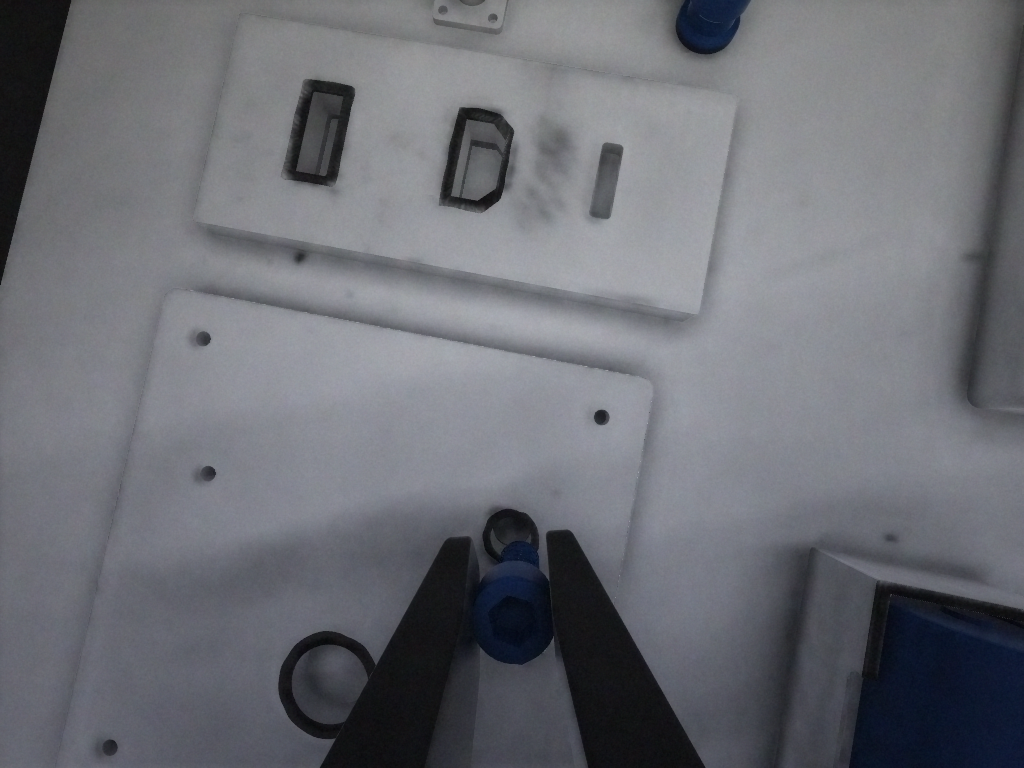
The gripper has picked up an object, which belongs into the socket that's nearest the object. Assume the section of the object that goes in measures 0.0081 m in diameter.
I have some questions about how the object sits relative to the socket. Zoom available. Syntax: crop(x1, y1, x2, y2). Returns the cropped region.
crop(430, 510, 590, 670)
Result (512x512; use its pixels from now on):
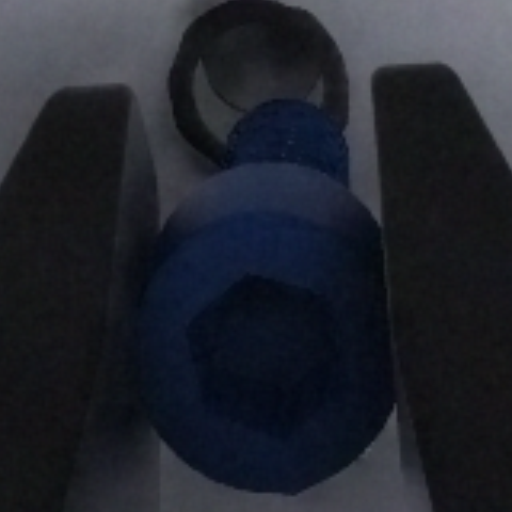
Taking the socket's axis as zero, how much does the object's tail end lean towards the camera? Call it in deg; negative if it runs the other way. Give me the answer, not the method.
0.5
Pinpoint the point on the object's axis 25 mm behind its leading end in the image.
[268, 326]
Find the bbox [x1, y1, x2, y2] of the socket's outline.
[193, 24, 322, 156]
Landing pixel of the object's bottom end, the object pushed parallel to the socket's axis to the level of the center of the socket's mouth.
[287, 147]
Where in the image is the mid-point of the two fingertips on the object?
[249, 130]
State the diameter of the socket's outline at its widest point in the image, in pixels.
133 px
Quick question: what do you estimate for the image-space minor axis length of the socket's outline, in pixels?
128 px
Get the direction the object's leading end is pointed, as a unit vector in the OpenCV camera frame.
[0.05, 0.06, 1.00]
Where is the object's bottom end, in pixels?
[286, 160]
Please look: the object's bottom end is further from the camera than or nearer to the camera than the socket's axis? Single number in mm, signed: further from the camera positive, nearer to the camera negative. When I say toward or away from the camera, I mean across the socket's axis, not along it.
3.6
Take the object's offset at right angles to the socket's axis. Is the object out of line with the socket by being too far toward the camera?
No
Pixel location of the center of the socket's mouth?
[257, 90]
